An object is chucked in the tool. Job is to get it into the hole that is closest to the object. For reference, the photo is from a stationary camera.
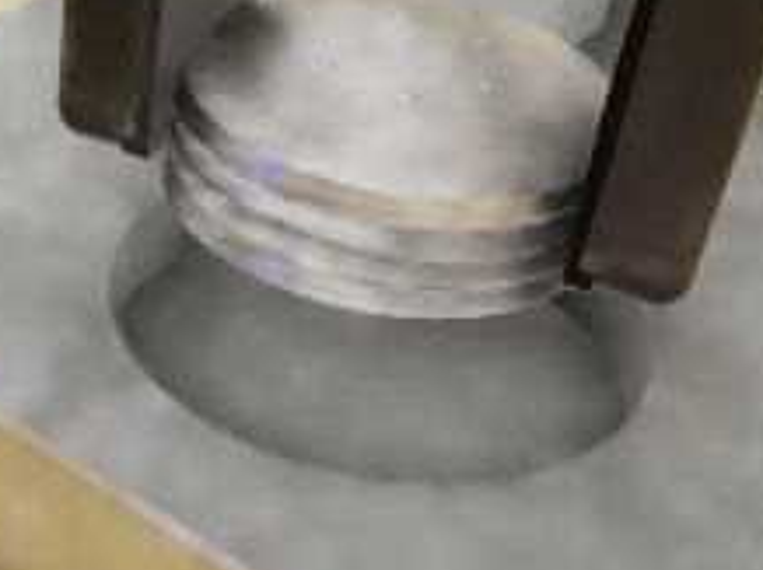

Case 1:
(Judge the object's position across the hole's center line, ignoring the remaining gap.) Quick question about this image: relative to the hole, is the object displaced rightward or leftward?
It's displaced leftward.

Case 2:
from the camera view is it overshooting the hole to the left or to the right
to the left

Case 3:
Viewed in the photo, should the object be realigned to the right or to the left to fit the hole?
Right

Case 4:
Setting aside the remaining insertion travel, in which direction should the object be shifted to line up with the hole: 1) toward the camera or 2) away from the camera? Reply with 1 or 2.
1

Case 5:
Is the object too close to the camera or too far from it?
Too far

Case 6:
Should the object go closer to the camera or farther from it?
Closer
